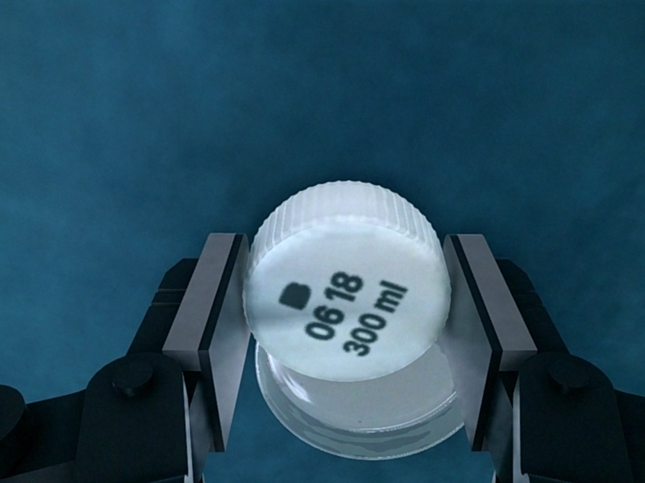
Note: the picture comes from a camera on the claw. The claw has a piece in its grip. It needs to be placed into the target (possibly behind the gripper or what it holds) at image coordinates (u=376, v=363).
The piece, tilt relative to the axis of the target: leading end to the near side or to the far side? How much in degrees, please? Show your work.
If it were straight, the piece would be seen about 21° from end-on
It's seen about 34° from end-on
Its back end leans 34 - 21 = 13° to the far side, so its leading end points to the near side
Answer: Near side, 13°
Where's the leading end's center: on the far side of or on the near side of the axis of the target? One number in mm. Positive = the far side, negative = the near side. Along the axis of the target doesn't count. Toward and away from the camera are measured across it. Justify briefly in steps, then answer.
Leading end at [345, 261], target at [376, 363]
Gap along the axis ≈ 6.2 mm
Pushed straight in, it lands at [345, 251]
Its miss has a component of 113.9 px to the near side
Scale that way ≈ 3.78 px/mm
Offset = 113.9 / 3.78 = 30.1 mm
Answer: -30.1
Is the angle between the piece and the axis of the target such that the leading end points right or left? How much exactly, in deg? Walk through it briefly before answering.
Leading end at [345, 261]
10 mm back along its center line: [346, 288]
If it were straight, that would be at [346, 279]
The difference has a component of 1.0 px left
At about 4.96 px/mm, that's 1.0 / 4.96 = 0.2 mm
Its back end leans asin(0.2 / 10) = 1° that way, so its leading end points right
Answer: Right, 1°
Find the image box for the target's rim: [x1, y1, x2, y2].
[259, 253, 493, 457]
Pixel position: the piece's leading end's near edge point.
[336, 179]
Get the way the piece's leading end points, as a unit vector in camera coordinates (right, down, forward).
[-0.01, -0.56, 0.83]
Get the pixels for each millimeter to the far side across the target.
3.5
